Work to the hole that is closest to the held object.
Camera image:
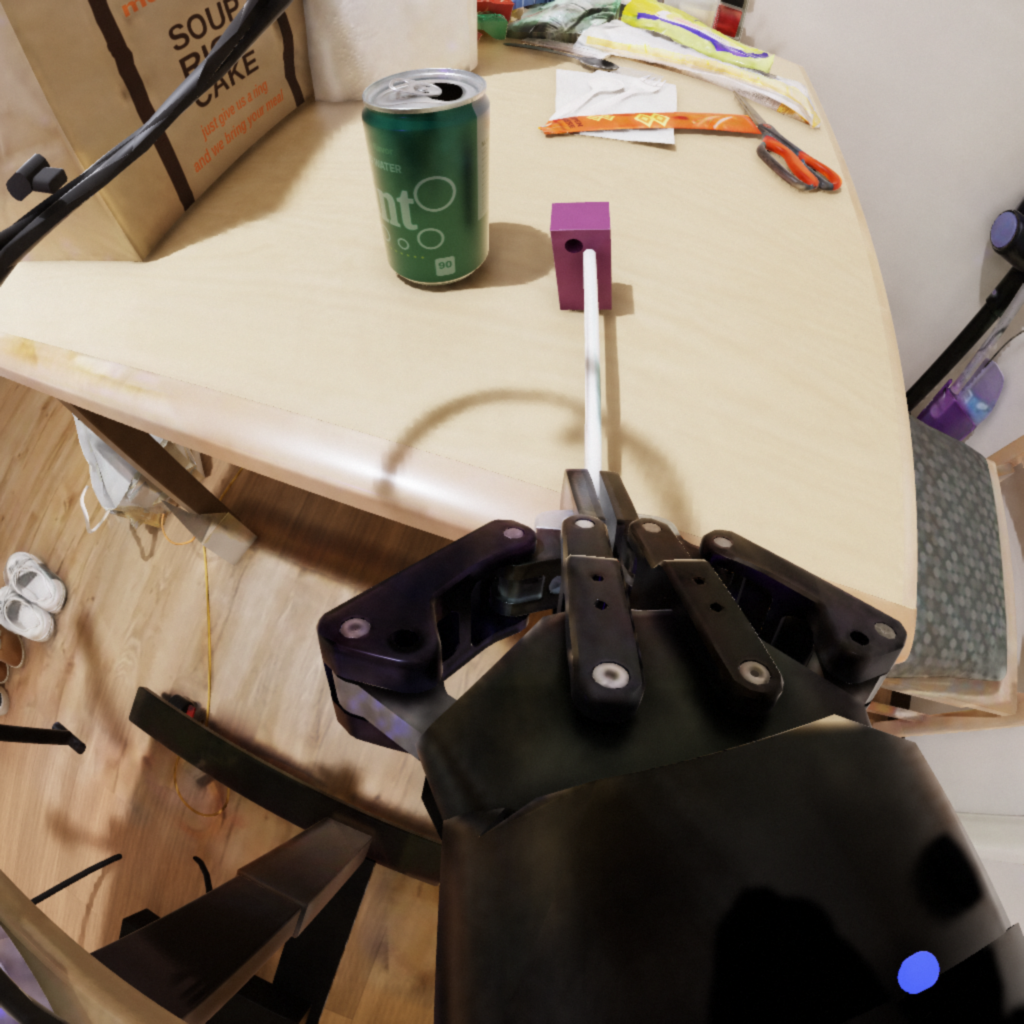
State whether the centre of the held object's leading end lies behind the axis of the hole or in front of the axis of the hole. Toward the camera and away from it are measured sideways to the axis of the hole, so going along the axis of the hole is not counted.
Behind

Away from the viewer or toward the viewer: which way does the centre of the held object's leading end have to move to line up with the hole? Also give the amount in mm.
Toward, 3.2 mm

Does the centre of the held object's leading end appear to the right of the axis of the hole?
Yes

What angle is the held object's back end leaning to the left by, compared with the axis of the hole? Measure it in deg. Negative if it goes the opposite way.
-1
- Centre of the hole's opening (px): (573, 246)
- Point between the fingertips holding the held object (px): (587, 497)
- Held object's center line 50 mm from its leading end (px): (592, 332)
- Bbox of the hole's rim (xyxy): [564, 239, 582, 252]
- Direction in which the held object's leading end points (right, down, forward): [0.07, -0.92, 0.38]
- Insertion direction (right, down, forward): [0.09, -0.92, 0.38]
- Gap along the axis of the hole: 1.6 mm
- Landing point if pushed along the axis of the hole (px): (589, 251)
